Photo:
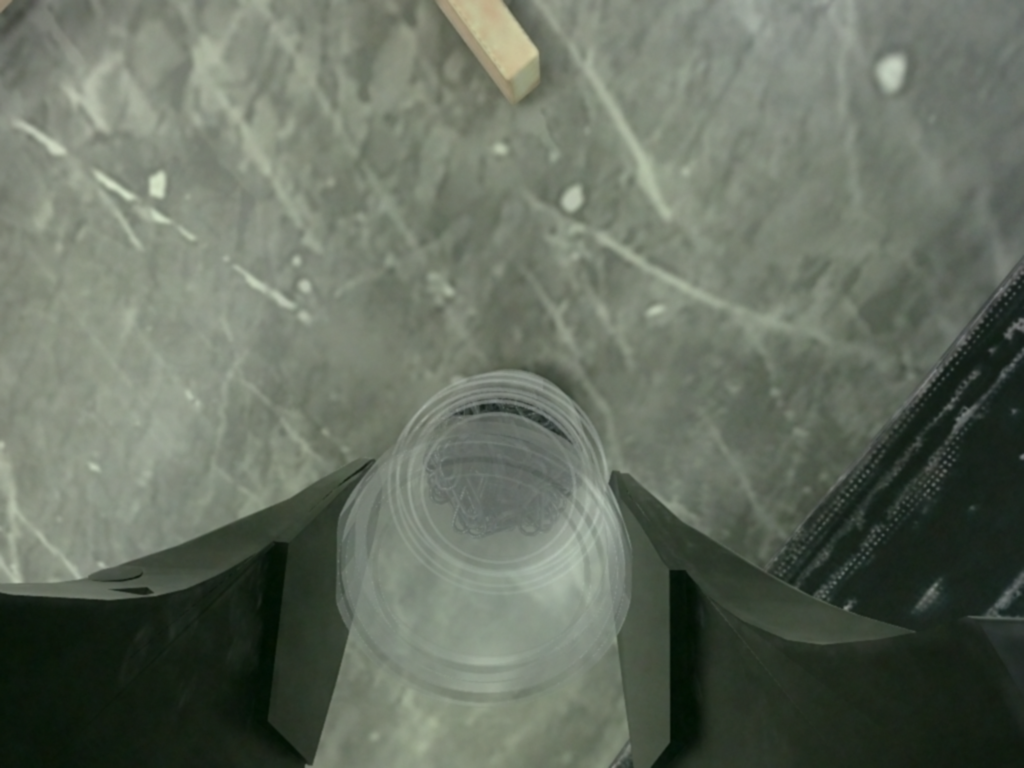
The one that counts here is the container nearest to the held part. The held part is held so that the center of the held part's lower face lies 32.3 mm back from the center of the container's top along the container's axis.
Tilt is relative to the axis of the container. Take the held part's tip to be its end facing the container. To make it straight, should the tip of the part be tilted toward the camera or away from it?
The tip should be tilted 4° away from the camera.
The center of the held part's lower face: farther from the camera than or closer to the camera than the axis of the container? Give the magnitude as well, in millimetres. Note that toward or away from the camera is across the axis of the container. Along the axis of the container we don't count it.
2 mm farther
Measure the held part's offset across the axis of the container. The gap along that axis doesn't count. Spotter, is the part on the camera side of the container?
No
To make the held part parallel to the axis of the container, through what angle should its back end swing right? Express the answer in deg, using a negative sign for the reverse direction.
-1
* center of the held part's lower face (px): [485, 548]
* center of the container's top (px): [497, 490]
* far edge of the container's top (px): [478, 575]
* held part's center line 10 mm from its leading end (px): [481, 572]
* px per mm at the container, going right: 3.8
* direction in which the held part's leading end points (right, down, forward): [0.04, -0.21, 0.98]
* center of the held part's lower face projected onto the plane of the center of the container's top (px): [496, 497]
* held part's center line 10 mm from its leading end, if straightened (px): [480, 569]
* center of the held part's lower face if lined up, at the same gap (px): [486, 538]
